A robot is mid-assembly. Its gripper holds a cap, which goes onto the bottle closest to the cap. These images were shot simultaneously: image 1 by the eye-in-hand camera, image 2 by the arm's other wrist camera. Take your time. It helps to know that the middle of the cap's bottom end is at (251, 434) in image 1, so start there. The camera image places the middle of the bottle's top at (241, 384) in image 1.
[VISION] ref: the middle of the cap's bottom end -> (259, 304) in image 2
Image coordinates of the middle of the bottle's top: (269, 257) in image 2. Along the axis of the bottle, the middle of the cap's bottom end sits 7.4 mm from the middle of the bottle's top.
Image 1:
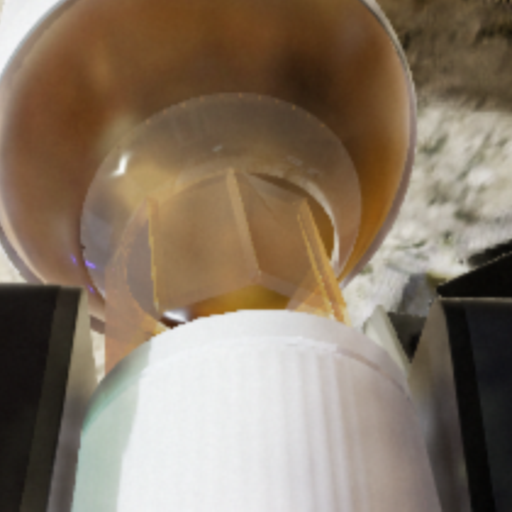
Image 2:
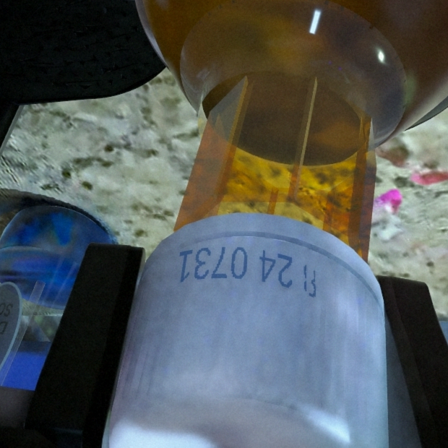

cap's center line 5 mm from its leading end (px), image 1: (255, 479)
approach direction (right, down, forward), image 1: [-0.21, -0.43, 0.88]
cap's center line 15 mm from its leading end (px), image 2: (246, 407)
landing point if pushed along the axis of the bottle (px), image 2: (269, 257)
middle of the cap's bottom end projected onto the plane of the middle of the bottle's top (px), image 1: (240, 383)
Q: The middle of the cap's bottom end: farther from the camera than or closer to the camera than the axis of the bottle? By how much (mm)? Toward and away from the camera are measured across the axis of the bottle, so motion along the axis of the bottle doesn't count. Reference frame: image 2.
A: 0 mm
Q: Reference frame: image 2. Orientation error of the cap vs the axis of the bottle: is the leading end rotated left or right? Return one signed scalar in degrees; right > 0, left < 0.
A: -3.3
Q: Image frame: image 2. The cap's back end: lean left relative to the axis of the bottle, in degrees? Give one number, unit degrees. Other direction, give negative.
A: -3.3
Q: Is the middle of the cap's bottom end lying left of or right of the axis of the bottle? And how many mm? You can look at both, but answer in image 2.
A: 0 mm
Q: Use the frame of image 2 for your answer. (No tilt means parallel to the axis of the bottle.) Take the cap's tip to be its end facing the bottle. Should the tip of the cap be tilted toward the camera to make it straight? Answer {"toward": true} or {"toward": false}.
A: {"toward": true}
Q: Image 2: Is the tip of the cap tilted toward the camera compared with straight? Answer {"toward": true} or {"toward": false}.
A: {"toward": false}
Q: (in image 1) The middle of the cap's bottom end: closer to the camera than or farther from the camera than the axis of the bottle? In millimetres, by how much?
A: 0 mm
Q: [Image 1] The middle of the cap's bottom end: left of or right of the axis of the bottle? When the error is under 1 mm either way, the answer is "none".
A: none
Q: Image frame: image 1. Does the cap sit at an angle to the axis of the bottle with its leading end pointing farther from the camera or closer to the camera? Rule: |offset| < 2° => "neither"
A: closer
